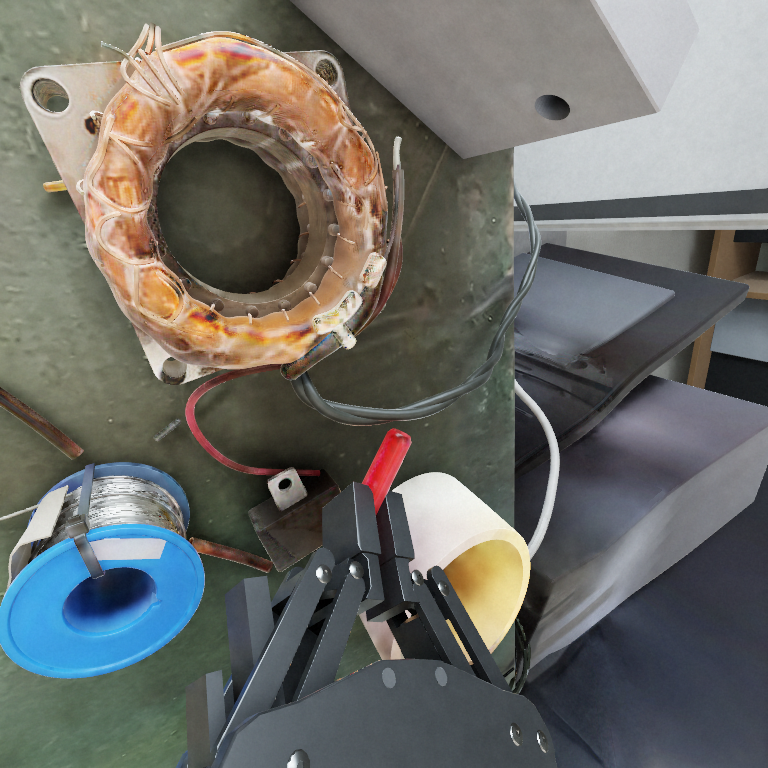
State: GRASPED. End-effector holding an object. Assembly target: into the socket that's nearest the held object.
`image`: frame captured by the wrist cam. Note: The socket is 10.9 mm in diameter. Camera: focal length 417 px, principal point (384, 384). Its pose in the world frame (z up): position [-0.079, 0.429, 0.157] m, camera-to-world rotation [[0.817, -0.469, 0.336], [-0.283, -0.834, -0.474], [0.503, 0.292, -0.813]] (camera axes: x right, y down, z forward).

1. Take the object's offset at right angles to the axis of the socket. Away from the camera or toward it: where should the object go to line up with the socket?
Away from it
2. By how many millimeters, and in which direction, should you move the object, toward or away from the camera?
3 mm away from the camera
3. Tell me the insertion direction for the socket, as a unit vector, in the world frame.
[0.74, 0.68, 0.00]
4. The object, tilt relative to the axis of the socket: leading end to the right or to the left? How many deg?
right, 1.0°
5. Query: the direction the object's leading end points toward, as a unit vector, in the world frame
[0.75, 0.66, 0.01]
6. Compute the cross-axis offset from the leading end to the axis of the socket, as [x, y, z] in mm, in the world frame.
[1.7, -1.8, -2.3]
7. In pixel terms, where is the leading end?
(401, 432)
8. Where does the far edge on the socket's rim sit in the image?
(546, 118)
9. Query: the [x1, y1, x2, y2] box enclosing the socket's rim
[534, 94, 569, 120]
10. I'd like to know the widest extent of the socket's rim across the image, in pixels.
36 px
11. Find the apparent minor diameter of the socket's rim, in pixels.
25 px
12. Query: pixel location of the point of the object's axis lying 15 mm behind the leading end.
(381, 475)
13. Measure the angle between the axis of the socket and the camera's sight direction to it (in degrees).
56.8°
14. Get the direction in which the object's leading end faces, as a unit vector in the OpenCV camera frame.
[0.43, -0.90, -0.07]
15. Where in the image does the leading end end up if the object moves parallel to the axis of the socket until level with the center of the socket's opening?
(553, 100)
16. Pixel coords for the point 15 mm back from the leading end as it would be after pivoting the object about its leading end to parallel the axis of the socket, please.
(382, 475)
